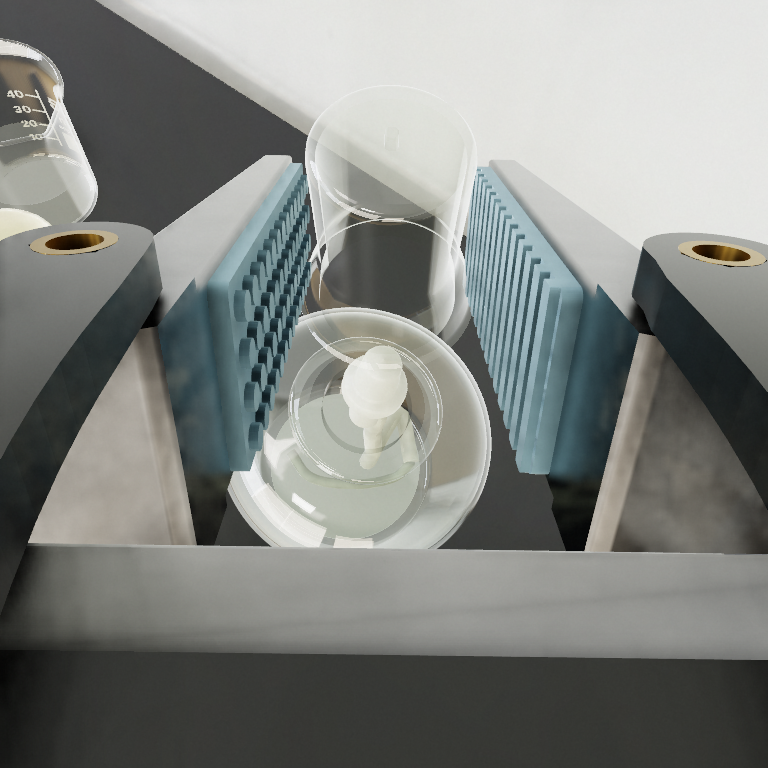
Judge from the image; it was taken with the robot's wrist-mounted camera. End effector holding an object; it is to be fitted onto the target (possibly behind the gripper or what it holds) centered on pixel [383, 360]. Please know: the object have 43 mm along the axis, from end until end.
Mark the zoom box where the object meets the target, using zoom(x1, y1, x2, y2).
zoom(240, 180, 530, 470)
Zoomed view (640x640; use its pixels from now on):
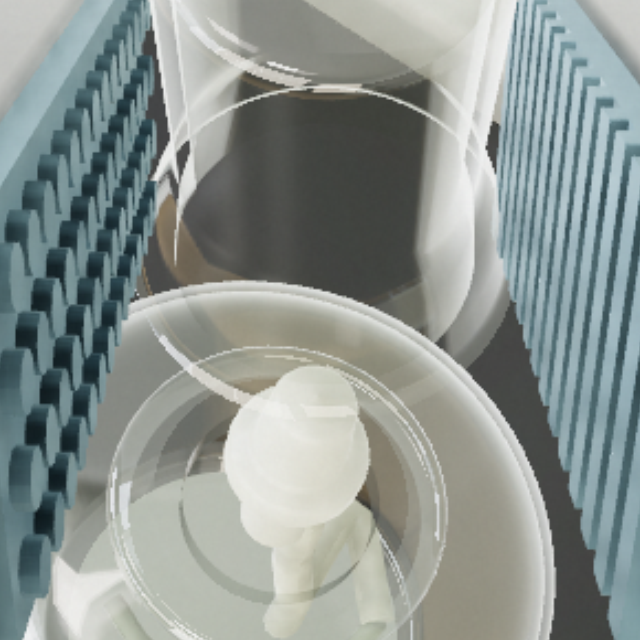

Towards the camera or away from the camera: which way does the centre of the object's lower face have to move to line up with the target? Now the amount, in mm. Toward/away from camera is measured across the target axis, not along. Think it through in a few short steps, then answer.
Lower end at (324, 248), target at (317, 398)
Gap along the axis ≈ 33.1 mm
Pushed straight on, it lands at (280, 396)
Its miss has a component of 9.6 px towards the camera
Scale that way ≈ 8.03 px/mm
Offset = 9.6 / 8.03 = 1.2 mm
Answer: 1.2 mm away

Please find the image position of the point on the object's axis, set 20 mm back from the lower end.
(328, 116)

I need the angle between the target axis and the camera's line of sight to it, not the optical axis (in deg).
25

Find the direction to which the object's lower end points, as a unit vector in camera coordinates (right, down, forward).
[-0.01, 0.37, 0.93]

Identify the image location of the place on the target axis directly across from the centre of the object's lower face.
(370, 252)
